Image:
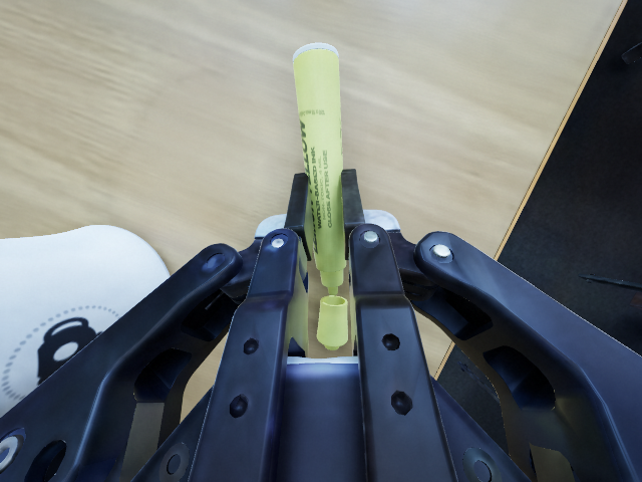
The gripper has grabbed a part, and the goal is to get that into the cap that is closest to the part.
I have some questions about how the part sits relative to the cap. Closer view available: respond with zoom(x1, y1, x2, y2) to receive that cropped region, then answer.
zoom(290, 240, 400, 350)
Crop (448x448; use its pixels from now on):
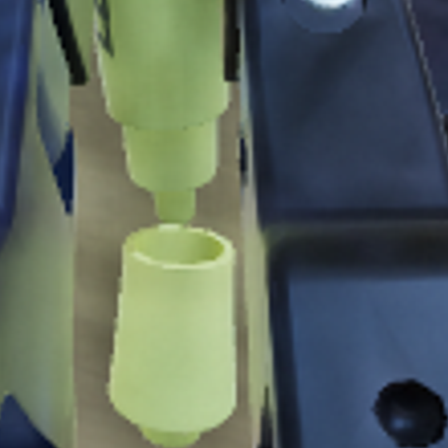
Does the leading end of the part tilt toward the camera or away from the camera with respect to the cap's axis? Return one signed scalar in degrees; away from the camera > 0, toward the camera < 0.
13
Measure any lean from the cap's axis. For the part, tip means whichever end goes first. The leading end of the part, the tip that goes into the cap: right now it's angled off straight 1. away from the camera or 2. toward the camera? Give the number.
1
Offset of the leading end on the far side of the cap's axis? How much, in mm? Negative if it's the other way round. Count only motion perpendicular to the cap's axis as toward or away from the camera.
-2.9
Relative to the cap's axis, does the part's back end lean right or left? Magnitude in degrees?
6° left
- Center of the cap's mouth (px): (178, 245)
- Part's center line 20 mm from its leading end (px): (167, 97)
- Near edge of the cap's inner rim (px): (177, 264)
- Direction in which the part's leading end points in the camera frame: [0.08, 0.95, 0.31]
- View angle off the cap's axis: 68°
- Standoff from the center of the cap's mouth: 3.9 mm
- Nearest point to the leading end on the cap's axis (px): (179, 219)
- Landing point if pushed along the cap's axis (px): (175, 253)
